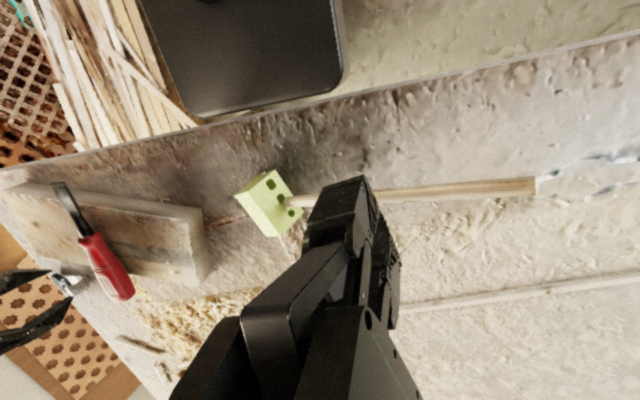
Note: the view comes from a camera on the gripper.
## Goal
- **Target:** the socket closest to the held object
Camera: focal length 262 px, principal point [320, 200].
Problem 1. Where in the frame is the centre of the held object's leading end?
[287, 202]
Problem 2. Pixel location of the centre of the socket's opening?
[281, 199]
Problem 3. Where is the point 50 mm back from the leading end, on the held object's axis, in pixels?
[321, 199]
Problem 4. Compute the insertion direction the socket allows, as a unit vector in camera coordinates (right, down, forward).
[-0.65, 0.12, 0.75]
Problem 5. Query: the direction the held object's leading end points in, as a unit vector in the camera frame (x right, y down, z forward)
[-0.72, 0.05, 0.70]
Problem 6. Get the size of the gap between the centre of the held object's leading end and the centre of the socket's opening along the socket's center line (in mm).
6.5 mm
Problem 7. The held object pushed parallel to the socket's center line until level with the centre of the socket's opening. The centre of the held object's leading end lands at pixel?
[283, 202]
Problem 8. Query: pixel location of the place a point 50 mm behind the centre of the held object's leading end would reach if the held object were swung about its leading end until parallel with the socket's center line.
[318, 195]
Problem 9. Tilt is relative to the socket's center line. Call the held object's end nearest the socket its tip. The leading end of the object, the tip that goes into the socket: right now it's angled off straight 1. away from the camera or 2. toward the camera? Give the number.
2
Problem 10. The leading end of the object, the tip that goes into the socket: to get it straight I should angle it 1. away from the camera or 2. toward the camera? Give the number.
1
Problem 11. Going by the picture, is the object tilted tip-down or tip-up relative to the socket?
tip-up
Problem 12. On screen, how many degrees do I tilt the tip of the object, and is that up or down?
5.3°, down
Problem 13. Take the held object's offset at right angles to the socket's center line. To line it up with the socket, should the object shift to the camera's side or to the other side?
the camera's side
